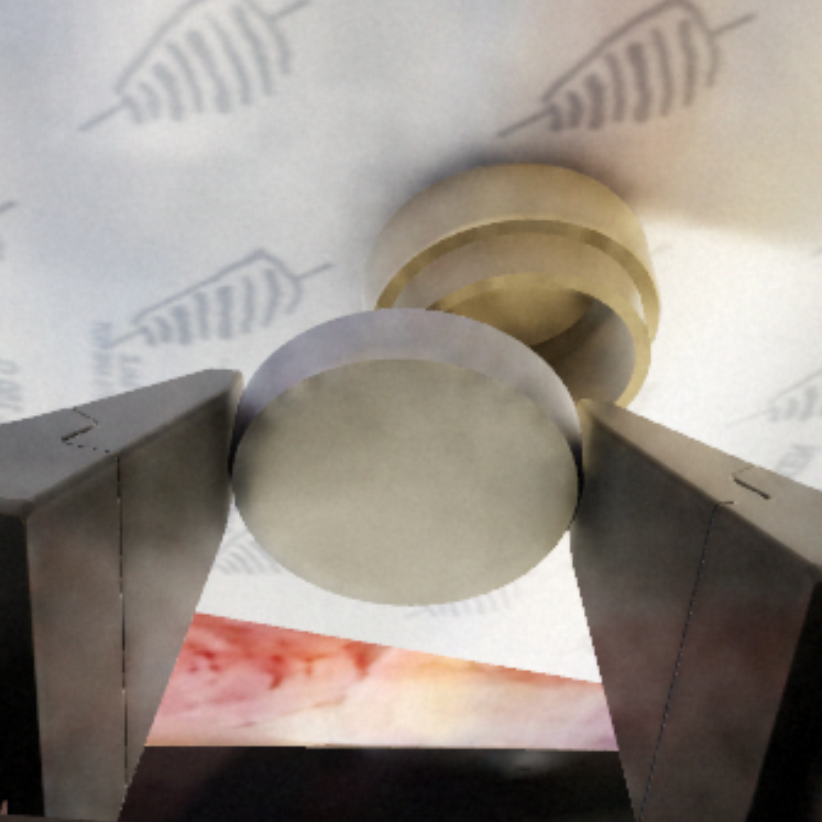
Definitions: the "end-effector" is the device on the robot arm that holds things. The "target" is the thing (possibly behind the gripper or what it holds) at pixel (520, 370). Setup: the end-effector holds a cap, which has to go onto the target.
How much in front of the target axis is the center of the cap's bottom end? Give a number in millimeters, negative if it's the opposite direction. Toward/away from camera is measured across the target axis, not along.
10
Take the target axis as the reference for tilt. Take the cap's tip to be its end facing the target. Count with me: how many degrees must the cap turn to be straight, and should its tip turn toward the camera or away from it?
7 degrees, toward the camera.
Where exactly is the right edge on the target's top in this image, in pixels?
(652, 354)
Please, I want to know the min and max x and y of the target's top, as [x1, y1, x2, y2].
[388, 271, 651, 456]
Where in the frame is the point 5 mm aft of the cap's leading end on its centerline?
(405, 473)
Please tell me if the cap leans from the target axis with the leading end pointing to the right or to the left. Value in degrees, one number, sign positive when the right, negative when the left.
5
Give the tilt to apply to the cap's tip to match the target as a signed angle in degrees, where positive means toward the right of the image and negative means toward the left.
-5°
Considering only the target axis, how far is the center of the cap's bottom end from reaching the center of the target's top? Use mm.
19 mm
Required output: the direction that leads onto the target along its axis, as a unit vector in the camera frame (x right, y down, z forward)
[-0.07, -0.77, 0.63]
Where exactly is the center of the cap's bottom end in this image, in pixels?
(407, 443)
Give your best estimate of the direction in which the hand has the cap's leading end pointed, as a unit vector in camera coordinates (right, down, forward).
[0.03, -0.70, 0.72]
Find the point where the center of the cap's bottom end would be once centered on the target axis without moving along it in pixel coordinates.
(538, 484)
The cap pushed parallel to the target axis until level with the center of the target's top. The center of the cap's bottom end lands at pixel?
(397, 326)
